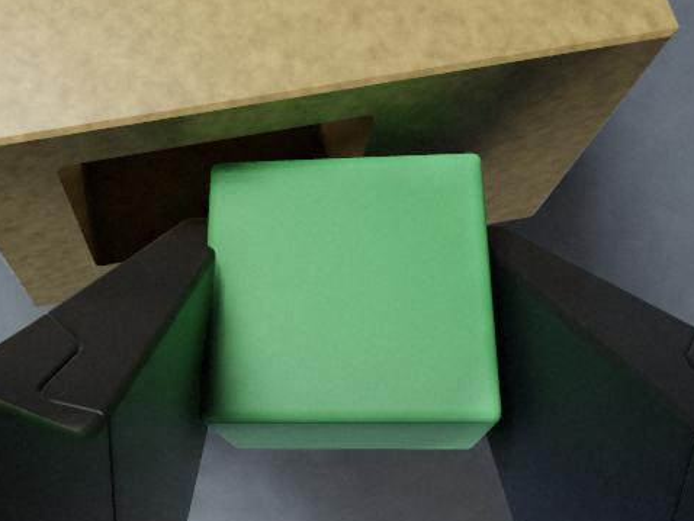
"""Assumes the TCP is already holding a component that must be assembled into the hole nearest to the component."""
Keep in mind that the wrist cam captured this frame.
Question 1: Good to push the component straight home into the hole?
Not yet. Swing the component's rear end 13° right, pivoting on its leading end. Twist it 8° clockwise, as seen from its rear end. Shift the component 15 mm left. Then push it straight in.

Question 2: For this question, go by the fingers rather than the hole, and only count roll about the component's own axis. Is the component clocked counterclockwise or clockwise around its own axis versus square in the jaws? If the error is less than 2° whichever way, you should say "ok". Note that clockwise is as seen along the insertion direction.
counterclockwise
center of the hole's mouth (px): (220, 198)
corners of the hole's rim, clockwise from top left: (55, 167), (375, 113), (344, 222), (96, 267)
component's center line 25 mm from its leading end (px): (351, 398)
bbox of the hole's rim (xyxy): [55, 113, 375, 267]
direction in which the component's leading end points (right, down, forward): [0.01, -0.94, 0.34]
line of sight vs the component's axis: 69°
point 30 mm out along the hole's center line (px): (270, 445)
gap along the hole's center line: 2 mm
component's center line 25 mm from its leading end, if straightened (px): (400, 392)
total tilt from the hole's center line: 13°
